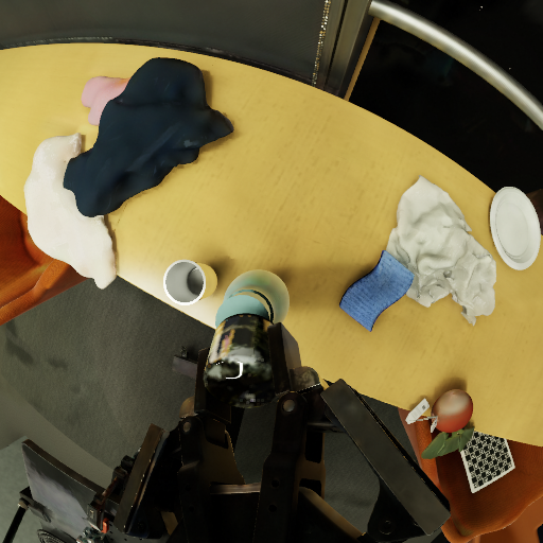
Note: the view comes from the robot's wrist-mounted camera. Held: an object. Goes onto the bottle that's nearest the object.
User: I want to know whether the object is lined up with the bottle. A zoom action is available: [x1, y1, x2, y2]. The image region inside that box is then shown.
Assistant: [140, 270, 320, 450]
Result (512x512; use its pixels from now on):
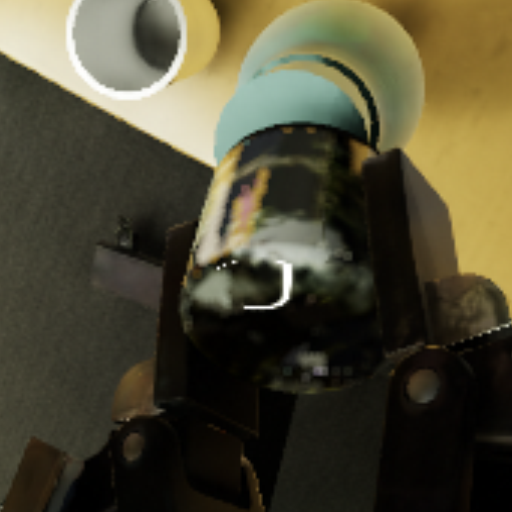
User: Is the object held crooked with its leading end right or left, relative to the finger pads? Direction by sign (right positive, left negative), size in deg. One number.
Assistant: -2
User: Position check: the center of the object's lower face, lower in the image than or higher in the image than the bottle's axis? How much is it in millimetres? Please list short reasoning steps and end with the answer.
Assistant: Leading end at (307, 196), bottle at (290, 148)
Gap along the axis ≈ 8.8 mm
Pushed straight on, it lands at (312, 187)
Its miss has a component of 38.2 px toward the bottom of the picture
Scale that way ≈ 4.83 px/mm
Offset = 38.2 / 4.83 = 7.9 mm
Answer: 7.9 mm lower
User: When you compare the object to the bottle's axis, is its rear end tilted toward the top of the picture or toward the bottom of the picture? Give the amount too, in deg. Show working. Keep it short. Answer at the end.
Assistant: Leading end at (307, 196)
30 mm back along its center line: (295, 316)
If it were straight, that would be at (288, 239)
The difference has a component of 83.7 px toward the bottom of the picture
At about 5.85 px/mm, that's 83.7 / 5.85 = 14.3 mm
Its rear end leans asin(14.3 / 30) = 28° that way, so its leading end points toward the top of the picture
Answer: 28° down
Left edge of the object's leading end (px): (215, 195)
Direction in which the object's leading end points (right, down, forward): [0.00, -0.46, 0.89]
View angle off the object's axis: 42°
